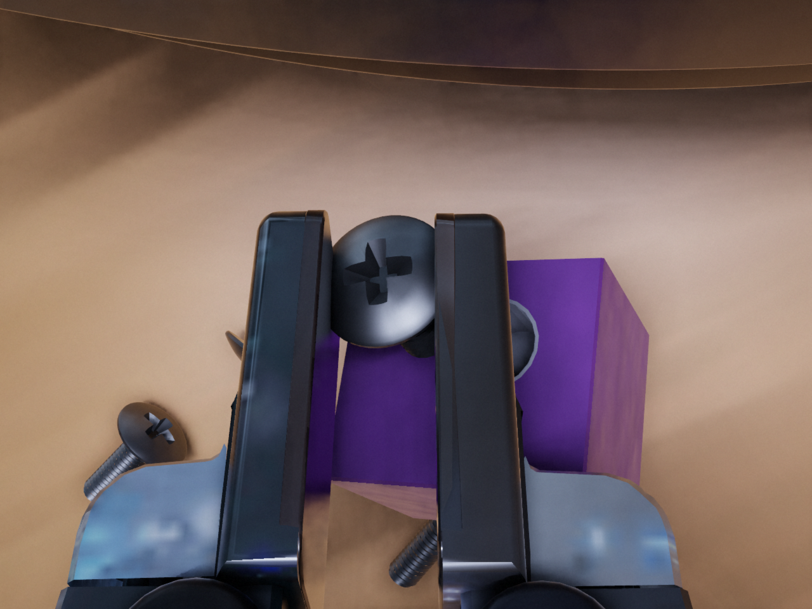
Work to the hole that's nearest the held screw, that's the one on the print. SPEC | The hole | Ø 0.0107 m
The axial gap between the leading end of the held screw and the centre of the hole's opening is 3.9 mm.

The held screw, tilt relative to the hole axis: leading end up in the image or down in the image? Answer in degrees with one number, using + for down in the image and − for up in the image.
1.9

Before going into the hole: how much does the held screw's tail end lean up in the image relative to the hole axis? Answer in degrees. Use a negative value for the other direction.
1.9

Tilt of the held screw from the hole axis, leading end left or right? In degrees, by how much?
left, 5.8°
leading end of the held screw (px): (428, 337)
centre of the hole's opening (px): (491, 343)
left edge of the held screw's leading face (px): (403, 339)
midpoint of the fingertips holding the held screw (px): (385, 268)
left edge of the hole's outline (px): (448, 349)
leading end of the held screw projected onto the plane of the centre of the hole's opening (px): (441, 347)
